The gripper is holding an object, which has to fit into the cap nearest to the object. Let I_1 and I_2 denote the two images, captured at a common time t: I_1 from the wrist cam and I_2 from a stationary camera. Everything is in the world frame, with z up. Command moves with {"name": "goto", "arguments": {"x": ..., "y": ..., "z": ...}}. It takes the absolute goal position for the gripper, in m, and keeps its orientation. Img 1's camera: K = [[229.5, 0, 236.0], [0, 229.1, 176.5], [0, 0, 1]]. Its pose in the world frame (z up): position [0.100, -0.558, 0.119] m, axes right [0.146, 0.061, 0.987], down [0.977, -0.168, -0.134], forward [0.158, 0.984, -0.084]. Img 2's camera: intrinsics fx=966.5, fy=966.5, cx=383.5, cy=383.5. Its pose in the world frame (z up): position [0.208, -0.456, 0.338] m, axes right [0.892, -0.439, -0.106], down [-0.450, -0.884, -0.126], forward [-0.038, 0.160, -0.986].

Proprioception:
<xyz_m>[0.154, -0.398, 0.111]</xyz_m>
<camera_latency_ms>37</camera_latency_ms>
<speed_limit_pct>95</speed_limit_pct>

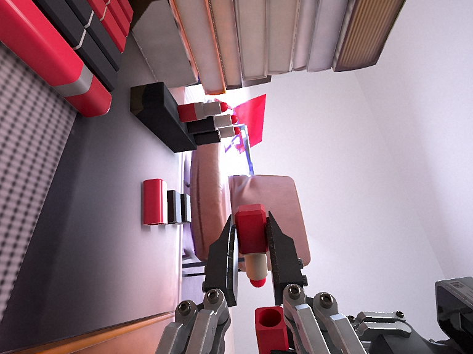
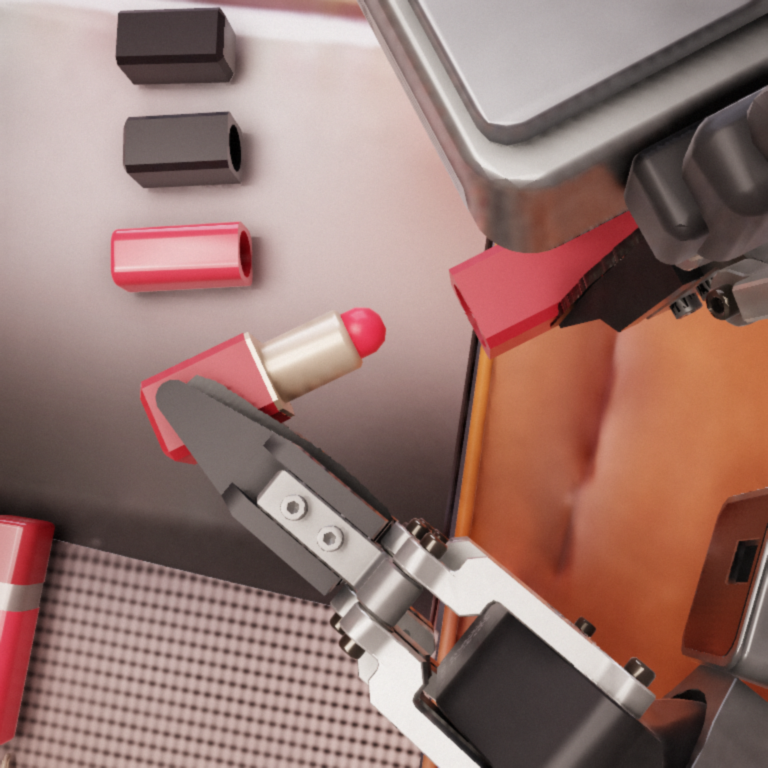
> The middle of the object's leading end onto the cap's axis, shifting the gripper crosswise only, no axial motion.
{"name": "goto", "arguments": {"x": 0.154, "y": -0.407, "z": 0.116}}

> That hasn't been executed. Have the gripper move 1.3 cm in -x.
{"name": "goto", "arguments": {"x": 0.141, "y": -0.398, "z": 0.111}}
